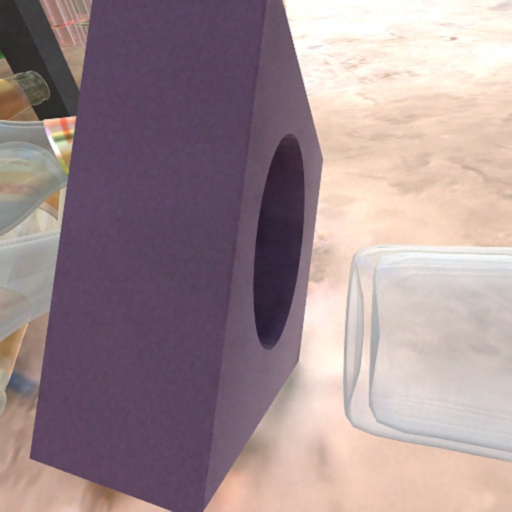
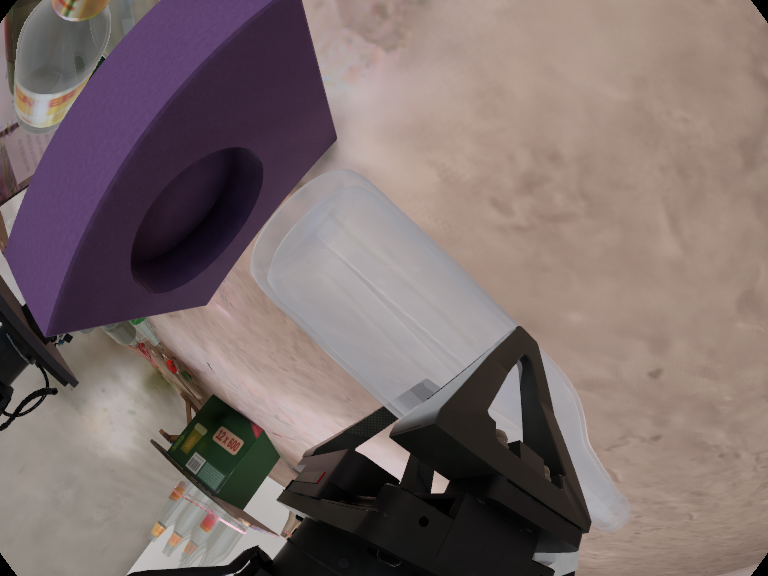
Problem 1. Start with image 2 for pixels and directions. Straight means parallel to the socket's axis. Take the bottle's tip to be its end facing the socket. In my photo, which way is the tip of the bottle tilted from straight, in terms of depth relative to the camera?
Away from the camera
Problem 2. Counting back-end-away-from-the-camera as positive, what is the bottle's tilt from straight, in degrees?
-4 degrees
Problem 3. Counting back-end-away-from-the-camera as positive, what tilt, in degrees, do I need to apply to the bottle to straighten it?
4 degrees
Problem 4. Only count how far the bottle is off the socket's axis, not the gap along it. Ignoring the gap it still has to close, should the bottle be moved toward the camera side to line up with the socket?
Yes
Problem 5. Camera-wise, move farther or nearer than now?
Nearer
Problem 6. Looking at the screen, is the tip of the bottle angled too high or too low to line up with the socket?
Too high
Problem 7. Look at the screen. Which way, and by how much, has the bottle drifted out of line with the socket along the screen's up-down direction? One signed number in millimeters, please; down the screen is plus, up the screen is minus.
-30.0 mm
